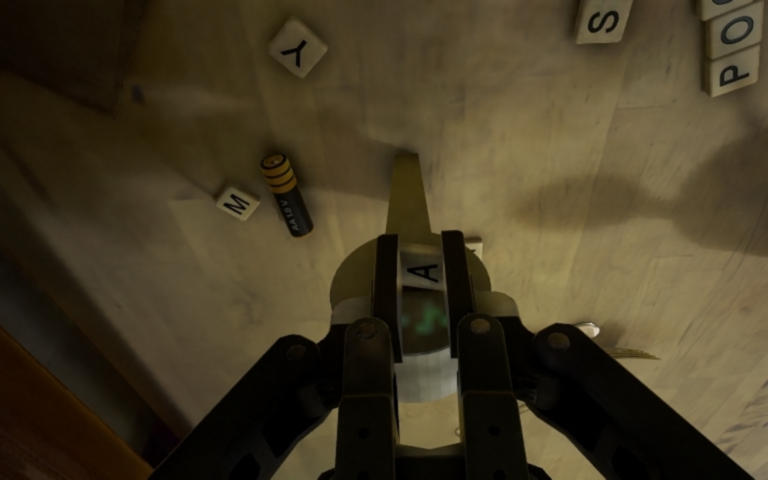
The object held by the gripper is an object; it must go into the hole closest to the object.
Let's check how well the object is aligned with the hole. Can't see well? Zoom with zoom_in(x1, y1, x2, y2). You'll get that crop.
zoom_in(360, 220, 510, 370)
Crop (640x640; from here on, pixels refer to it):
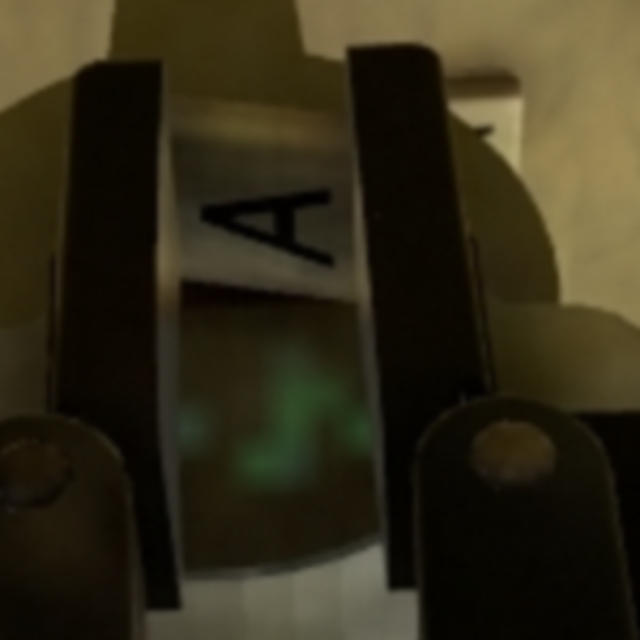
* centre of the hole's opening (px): (210, 277)
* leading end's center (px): (271, 274)
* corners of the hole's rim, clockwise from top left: (98, 258), (322, 248), (325, 297), (96, 307)
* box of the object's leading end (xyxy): [157, 239, 385, 311]
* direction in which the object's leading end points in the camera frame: [0.09, 0.69, 0.72]
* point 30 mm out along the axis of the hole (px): (187, 30)
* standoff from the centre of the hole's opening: 3.5 mm
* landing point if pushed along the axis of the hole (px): (272, 301)
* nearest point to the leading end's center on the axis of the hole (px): (207, 251)
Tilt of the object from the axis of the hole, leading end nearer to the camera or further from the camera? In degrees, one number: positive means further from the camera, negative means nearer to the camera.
2
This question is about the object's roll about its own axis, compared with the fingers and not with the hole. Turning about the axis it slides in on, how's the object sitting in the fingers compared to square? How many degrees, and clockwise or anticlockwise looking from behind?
13 degrees clockwise
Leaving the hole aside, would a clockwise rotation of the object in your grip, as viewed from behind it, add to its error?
Yes
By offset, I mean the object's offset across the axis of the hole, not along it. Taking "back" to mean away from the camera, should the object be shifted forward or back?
back
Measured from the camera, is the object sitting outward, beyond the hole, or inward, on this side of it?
Inward
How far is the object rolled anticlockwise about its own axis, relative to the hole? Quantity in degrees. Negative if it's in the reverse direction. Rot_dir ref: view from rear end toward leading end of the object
-13
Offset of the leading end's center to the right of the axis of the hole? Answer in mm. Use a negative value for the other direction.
5.3
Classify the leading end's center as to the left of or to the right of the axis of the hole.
right
